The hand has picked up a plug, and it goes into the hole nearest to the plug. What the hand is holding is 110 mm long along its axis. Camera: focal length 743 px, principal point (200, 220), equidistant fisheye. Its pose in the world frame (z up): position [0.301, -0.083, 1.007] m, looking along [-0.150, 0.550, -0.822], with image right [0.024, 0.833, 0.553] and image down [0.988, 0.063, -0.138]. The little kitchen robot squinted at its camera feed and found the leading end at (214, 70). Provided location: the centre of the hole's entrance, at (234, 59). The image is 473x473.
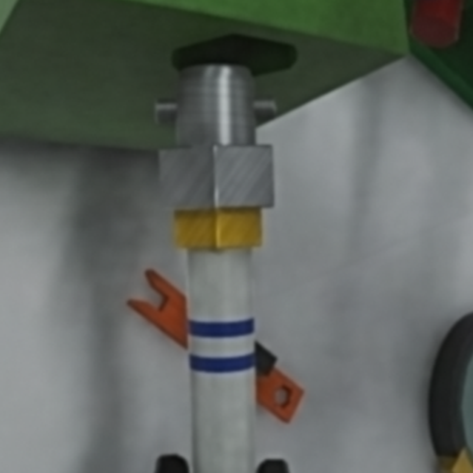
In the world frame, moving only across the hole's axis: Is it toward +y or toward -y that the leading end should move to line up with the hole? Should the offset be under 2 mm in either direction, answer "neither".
+y

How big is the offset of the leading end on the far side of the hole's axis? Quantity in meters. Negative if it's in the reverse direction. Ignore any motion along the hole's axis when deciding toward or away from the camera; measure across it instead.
-0.0018

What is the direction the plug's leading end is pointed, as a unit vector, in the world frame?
[-0.99, -0.10, 0.14]

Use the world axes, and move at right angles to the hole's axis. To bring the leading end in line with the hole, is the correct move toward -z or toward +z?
+z

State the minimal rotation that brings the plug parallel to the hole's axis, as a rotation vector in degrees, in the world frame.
[0, -8, -6]

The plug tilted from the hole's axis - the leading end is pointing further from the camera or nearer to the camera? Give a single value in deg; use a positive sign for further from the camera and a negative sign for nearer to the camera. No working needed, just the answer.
-9.9

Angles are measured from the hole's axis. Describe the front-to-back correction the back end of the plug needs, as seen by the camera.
Leaning toward the camera

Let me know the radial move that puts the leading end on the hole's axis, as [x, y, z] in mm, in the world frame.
[0.0, 4.4, 1.0]

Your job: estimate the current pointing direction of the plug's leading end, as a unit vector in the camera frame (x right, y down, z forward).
[-0.03, -1.00, -0.02]

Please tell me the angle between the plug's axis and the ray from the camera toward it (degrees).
79.7°

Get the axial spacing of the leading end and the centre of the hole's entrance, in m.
0.0030 m

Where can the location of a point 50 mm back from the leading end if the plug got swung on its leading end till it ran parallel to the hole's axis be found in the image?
(221, 320)

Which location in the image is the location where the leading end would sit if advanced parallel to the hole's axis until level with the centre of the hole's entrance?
(214, 56)

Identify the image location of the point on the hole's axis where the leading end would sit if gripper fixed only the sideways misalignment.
(234, 72)
